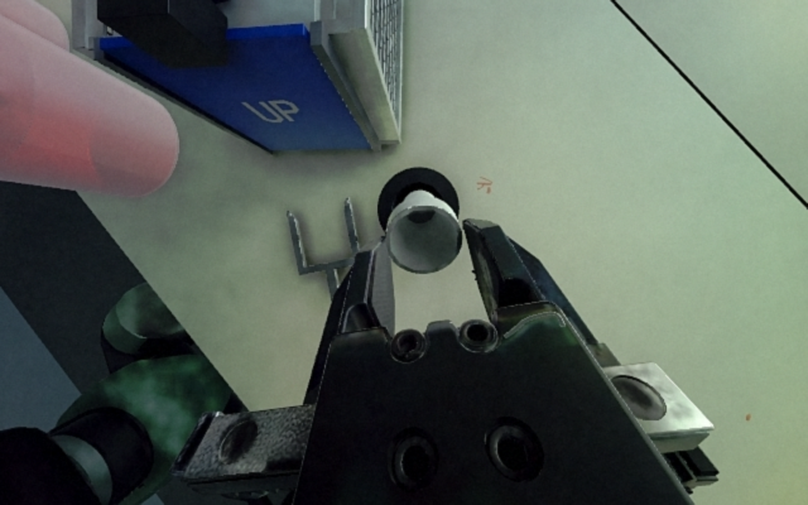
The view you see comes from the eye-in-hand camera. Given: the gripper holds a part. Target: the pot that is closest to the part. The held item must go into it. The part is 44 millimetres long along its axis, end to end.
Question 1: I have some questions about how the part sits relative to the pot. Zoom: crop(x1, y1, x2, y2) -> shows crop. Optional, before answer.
crop(340, 130, 510, 300)
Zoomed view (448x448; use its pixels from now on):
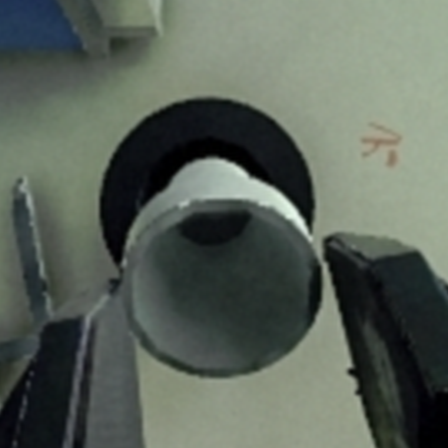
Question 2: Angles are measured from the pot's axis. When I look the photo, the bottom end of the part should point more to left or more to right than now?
right
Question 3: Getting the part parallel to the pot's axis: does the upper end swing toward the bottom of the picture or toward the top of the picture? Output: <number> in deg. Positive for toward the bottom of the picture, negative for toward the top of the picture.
-27
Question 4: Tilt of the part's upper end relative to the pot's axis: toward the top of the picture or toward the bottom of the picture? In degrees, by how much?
Down, 27°
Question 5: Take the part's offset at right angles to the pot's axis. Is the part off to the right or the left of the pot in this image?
The right
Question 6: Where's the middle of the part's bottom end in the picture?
x=210, y=203
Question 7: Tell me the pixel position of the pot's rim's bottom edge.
x=205, y=272
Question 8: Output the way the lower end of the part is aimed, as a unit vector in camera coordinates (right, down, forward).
[0.02, -0.49, 0.87]
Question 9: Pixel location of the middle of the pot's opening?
x=205, y=206
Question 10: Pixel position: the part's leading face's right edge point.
x=257, y=201
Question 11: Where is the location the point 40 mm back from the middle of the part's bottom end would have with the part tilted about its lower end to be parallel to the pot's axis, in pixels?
x=200, y=166
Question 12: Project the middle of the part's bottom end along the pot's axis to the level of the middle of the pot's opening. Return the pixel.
x=211, y=208
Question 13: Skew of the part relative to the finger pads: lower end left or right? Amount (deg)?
Right, 1°
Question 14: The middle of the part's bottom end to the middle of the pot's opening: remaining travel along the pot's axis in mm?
Hard to tell when looking along the axis: about 4 to 21 mm. A look from the side would settle it.
